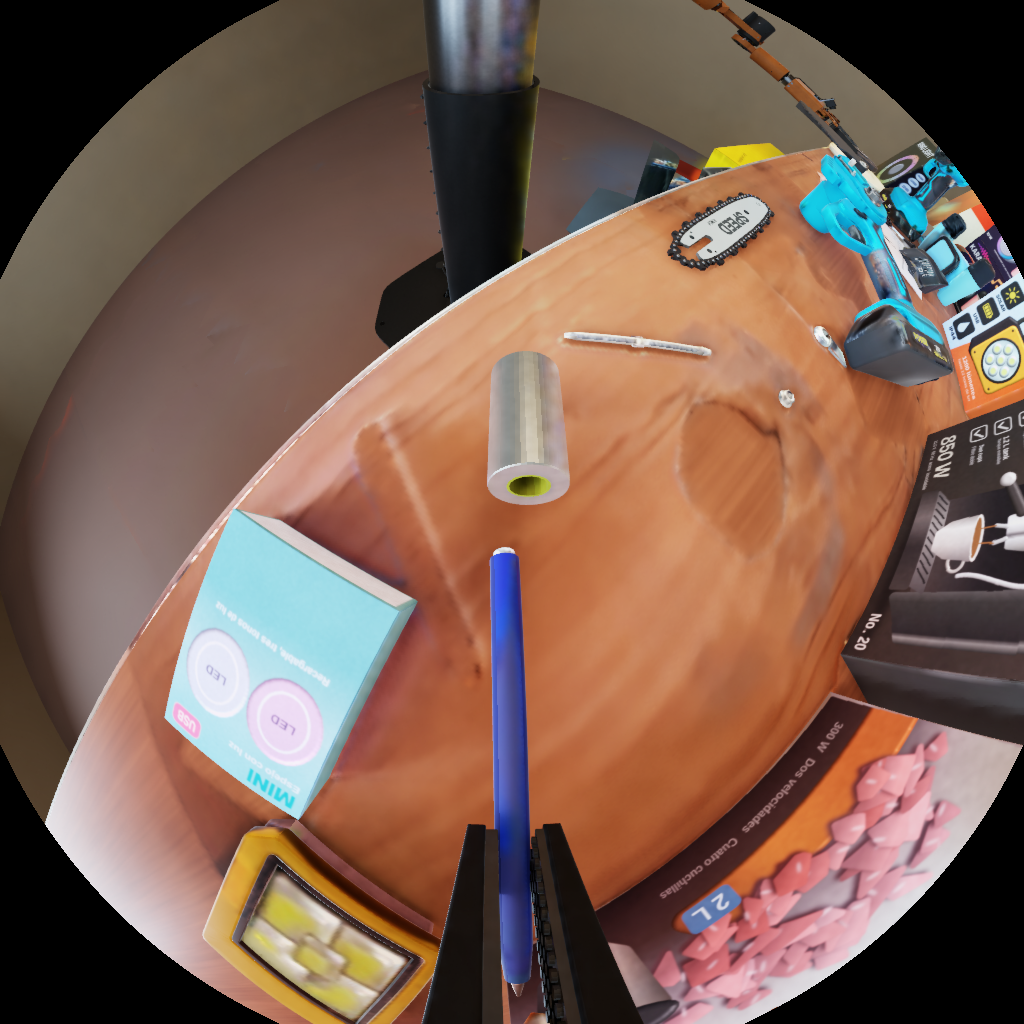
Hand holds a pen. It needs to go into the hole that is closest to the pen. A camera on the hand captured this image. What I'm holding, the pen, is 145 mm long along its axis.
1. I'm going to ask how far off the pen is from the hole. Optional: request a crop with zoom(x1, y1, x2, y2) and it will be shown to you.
zoom(350, 430, 570, 650)
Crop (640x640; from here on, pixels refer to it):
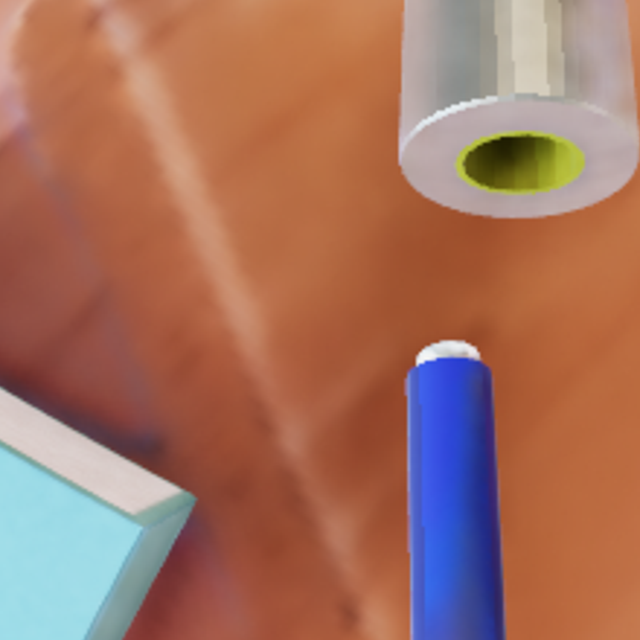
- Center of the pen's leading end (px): (449, 355)

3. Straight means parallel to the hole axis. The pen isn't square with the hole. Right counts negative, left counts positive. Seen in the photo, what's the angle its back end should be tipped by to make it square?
2°

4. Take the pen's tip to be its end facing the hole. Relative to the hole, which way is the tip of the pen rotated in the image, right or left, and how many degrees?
Left, 2 degrees
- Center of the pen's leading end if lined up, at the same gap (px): (524, 343)
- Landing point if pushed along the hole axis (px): (449, 179)

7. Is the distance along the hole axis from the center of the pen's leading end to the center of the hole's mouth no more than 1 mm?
No

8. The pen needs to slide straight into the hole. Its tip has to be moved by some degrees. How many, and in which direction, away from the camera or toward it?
7 degrees, toward the camera.

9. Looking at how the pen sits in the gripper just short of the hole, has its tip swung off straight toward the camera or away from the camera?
Its tip has swung 7° away from the camera.
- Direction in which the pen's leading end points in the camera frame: [-0.03, -0.84, 0.55]
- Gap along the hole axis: 22.0 mm

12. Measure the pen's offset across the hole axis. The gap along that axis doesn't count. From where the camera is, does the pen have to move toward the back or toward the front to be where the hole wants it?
front
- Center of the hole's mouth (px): (520, 164)
